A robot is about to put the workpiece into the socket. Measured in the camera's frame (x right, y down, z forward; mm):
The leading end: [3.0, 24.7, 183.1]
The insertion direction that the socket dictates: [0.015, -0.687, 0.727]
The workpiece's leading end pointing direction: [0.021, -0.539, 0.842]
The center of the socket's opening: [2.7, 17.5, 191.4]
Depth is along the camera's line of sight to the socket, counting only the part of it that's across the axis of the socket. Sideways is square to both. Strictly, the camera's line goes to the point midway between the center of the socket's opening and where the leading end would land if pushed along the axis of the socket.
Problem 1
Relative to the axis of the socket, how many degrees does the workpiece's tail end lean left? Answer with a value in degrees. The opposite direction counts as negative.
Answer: 0
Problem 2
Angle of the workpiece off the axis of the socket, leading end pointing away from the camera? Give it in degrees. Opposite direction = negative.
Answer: 11
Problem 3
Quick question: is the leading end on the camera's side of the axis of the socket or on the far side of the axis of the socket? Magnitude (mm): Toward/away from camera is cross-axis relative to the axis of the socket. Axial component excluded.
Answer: camera's side, 0.5 mm
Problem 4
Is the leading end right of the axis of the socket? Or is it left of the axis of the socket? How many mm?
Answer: right, 0.5 mm
